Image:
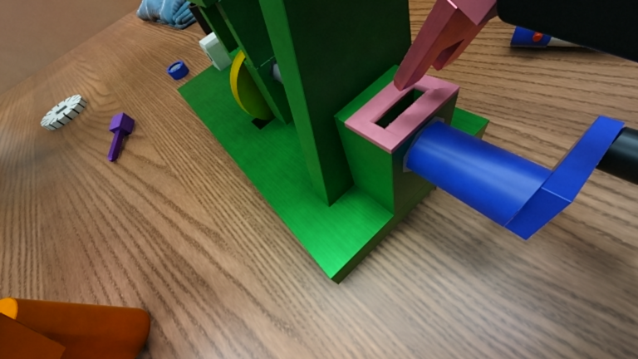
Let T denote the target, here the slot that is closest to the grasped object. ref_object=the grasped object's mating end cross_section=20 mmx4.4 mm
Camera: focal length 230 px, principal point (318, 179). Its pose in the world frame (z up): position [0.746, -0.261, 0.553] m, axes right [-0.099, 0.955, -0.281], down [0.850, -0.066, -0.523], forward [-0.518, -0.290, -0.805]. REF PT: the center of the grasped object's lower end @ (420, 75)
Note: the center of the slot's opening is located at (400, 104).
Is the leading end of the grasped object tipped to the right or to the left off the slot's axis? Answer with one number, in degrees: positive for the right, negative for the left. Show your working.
Leading end at (420, 75)
10 mm back along its center line: (442, 44)
If it were straight, that would be at (423, 39)
The difference has a component of 19.4 px to the right
At about 4.65 px/mm, that's 19.4 / 4.65 = 4.2 mm
Its top leans asin(4.2 / 10) = 25° that way, so its leading end points to the left
So: -25
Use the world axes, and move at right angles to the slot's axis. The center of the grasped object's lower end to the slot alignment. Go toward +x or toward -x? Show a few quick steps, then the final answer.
Move to the right ≈ -5.4 mm, along [0.13, 0.99, 0.00]
Move away from the viewer ≈ 0.8 mm, along [-0.99, 0.13, 0.00]
x: -5.4 × 0.13 + 0.8 × -0.99 = -1.5 mm
So: -x
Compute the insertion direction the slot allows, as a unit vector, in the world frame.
[0.00, 0.00, -1.00]
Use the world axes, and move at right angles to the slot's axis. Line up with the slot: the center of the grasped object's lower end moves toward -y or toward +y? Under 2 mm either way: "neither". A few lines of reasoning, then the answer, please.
Move to the right ≈ -5.4 mm, along [0.13, 0.99, 0.00]
Move away from the viewer ≈ 0.8 mm, along [-0.99, 0.13, 0.00]
y: -5.4 × 0.99 + 0.8 × 0.13 = -5.2 mm
So: -y
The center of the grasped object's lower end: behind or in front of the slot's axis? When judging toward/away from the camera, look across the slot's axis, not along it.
in front
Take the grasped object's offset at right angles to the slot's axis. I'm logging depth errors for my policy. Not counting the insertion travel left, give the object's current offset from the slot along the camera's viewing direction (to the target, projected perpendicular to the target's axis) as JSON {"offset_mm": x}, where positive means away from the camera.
{"offset_mm": -0.8}
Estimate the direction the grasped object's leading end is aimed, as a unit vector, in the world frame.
[-0.22, -0.39, -0.89]
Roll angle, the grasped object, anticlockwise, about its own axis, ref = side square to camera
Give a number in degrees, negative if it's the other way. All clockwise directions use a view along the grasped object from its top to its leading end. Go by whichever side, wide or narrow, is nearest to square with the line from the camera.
-21
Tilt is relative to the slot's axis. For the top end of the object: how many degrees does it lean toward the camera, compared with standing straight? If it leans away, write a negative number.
+11°
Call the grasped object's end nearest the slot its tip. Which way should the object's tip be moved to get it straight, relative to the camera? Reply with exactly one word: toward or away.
toward
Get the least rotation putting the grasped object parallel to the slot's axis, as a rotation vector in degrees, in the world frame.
[23, -13, 0]
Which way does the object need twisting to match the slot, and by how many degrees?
Counterclockwise, 7°
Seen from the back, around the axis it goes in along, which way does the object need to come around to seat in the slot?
Counterclockwise
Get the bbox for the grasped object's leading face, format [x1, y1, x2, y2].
[390, 57, 448, 94]
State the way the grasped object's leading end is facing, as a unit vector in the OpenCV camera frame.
[-0.10, 0.31, 0.95]
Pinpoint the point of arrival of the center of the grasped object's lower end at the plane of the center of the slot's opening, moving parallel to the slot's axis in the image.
(418, 104)
